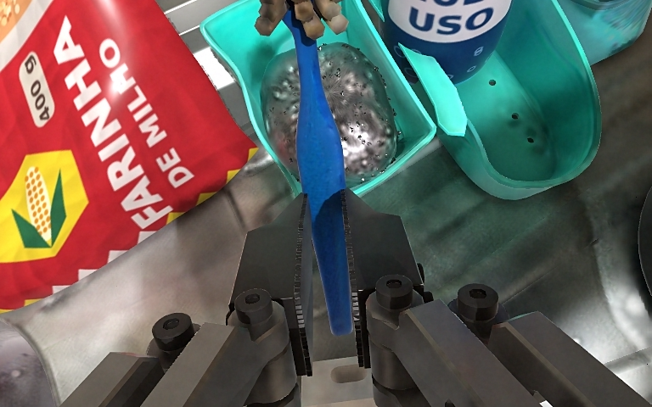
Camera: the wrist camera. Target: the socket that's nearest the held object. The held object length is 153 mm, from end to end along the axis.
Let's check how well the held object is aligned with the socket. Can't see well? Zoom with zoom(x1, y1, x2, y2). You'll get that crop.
zoom(260, 207, 460, 407)
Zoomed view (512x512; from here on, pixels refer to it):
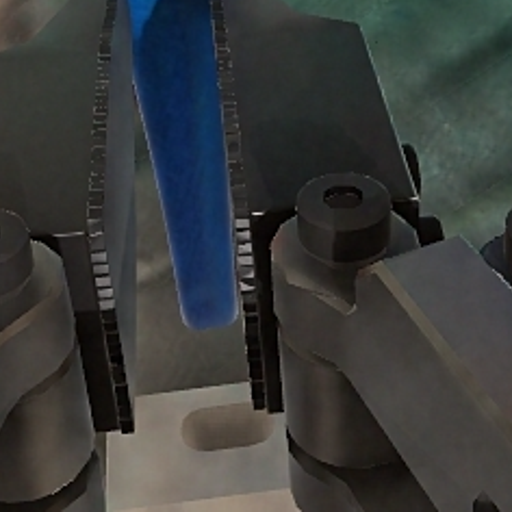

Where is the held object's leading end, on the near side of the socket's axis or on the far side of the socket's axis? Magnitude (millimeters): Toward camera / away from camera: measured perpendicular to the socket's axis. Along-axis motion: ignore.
near side, 0.7 mm

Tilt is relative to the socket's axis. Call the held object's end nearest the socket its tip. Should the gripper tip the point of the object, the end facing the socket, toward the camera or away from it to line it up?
Toward the camera

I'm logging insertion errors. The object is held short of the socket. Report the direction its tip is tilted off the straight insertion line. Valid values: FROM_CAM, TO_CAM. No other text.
FROM_CAM
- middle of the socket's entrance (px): (227, 426)
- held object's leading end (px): (210, 317)
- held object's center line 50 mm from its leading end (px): (183, 117)
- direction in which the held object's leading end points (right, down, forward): [0.10, 0.71, 0.69]
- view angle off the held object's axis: 31°
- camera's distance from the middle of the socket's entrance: 21.6 cm
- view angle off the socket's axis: 54°

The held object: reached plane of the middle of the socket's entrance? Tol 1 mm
no
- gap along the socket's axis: 21.0 mm
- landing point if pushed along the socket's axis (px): (225, 428)
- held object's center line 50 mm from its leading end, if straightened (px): (170, 24)
